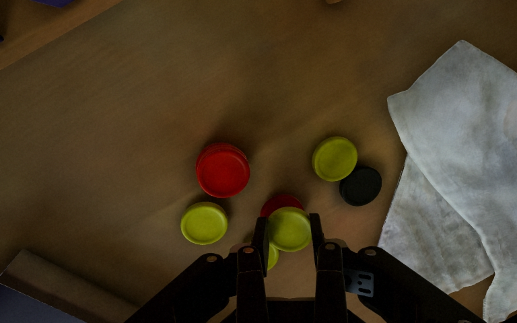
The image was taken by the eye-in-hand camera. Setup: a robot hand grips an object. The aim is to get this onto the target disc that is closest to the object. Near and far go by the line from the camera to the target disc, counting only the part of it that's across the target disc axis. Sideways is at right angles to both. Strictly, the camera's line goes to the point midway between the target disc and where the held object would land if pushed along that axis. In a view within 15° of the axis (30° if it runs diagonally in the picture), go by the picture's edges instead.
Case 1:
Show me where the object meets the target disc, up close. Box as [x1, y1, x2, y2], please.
[240, 170, 340, 270]
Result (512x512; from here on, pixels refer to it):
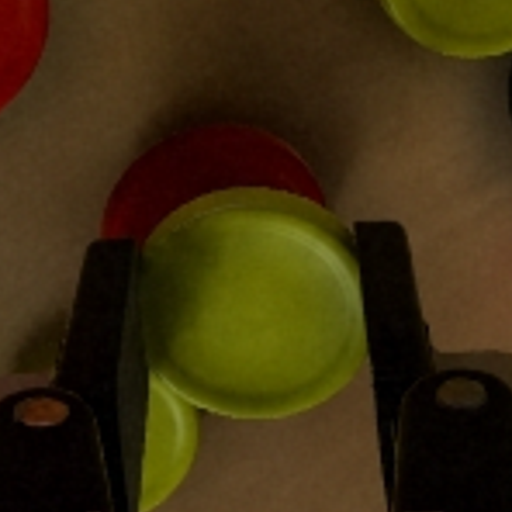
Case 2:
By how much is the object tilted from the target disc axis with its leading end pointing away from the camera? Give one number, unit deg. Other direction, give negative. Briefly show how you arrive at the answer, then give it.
Leading end at (252, 293)
10 mm back along its center line: (253, 335)
If it were straight, that would be at (275, 338)
The difference has a component of 10.4 px nearer to the camera
At about 6.4 px/mm, that's 10.4 / 6.4 = 1.6 mm
Its tail end leans asin(1.6 / 10) = 9° that way, so its leading end points further from the camera
Answer: 9
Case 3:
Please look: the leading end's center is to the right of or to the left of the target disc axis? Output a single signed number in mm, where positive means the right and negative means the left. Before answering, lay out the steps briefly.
Leading end at (252, 293), target disc at (220, 242)
Gap along the axis ≈ 12.2 mm
Pushed straight on, it lands at (226, 243)
Its miss has a component of 5.6 px to the right
Scale that way ≈ 7.23 px/mm
Offset = 5.6 / 7.23 = 0.8 mm
Answer: 0.8
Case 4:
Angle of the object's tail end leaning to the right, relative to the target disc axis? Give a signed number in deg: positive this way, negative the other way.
-13
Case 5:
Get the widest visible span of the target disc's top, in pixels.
229
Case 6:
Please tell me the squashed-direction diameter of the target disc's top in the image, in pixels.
188
